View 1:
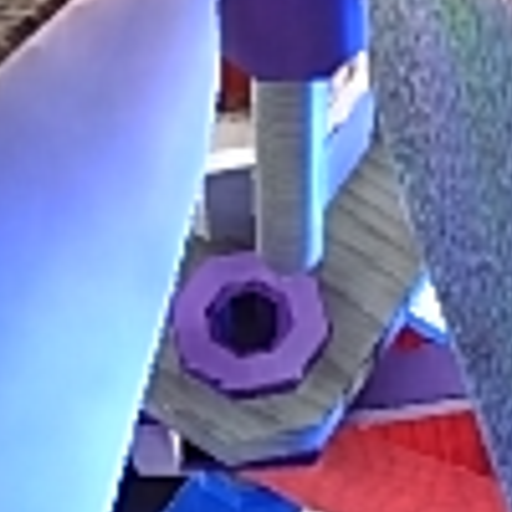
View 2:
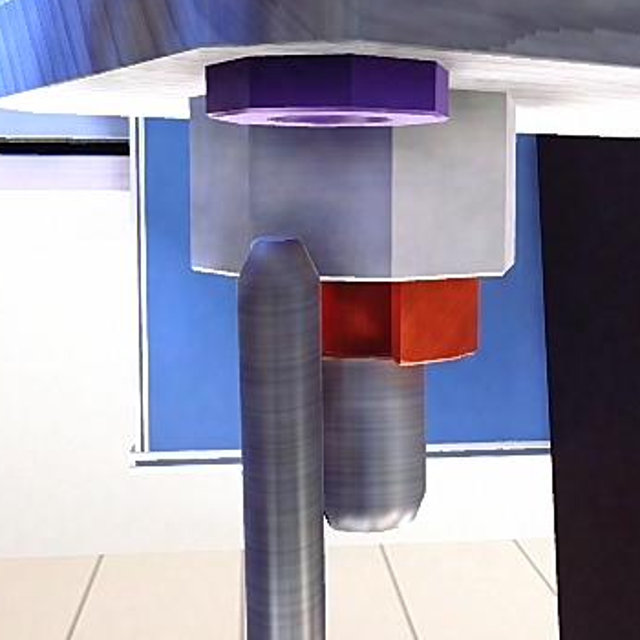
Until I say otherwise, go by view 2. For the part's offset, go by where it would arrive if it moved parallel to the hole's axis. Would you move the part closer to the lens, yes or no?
Yes

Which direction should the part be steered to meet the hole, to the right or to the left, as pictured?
It should be steered to the right.

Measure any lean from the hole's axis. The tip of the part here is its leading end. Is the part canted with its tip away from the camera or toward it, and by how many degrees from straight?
Tip toward the camera, 5.2°

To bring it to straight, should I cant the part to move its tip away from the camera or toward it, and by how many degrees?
Tip away from the camera, 5.2°
